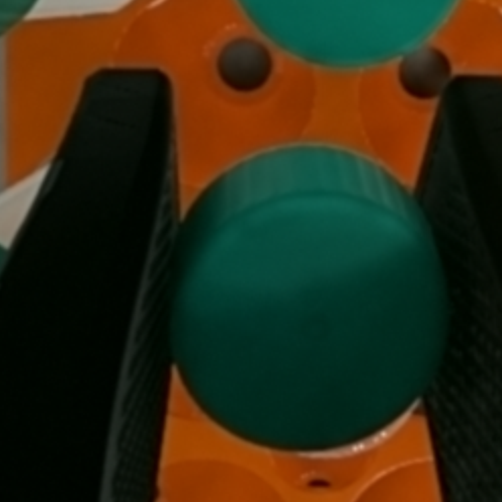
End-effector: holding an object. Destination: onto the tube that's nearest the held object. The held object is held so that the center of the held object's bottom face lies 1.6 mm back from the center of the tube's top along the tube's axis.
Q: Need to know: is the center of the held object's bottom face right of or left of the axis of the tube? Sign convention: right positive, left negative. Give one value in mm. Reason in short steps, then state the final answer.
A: Leading end at [304, 270], tube at [329, 365]
Gap along the axis ≈ 1.6 mm
Pushed straight on, it lands at [305, 264]
Its miss has a component of 29.4 px left
Scale that way ≈ 11.96 px/mm
Offset = 29.4 / 11.96 = 2.5 mm
Answer: -2.5
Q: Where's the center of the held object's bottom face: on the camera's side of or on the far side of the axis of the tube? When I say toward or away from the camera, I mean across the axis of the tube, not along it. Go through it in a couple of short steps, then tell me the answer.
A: Leading end at [304, 270], tube at [329, 365]
Gap along the axis ≈ 1.6 mm
Pushed straight on, it lands at [305, 264]
Its miss has a component of 100.2 px towards the camera
Scale that way ≈ 11.51 px/mm
Offset = 100.2 / 11.51 = 8.7 mm
Answer: camera's side
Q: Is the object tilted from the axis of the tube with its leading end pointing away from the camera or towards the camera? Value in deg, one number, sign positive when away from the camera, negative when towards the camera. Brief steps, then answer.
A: Leading end at [304, 270]
10 mm back along its center line: [313, 321]
If it were straight, that would be at [300, 310]
The difference has a component of 10.5 px away from the camera
At about 13.6 px/mm, that's 10.5 / 13.6 = 0.8 mm
Its back end leans asin(0.8 / 10) = 5° that way, so its leading end points towards the camera
Answer: -5
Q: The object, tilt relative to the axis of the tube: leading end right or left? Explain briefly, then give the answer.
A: Leading end at [304, 270]
10 mm back along its center line: [313, 321]
If it were straight, that would be at [300, 310]
The difference has a component of 12.9 px right
At about 14.16 px/mm, that's 12.9 / 14.16 = 0.9 mm
Its back end leans asin(0.9 / 10) = 5° that way, so its leading end points left
Answer: left
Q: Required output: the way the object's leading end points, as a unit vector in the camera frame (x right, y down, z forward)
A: [-0.18, -0.20, 0.96]
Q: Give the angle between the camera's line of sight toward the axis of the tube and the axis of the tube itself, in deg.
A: 22
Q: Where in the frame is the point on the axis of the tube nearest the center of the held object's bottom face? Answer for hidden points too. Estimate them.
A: [329, 373]
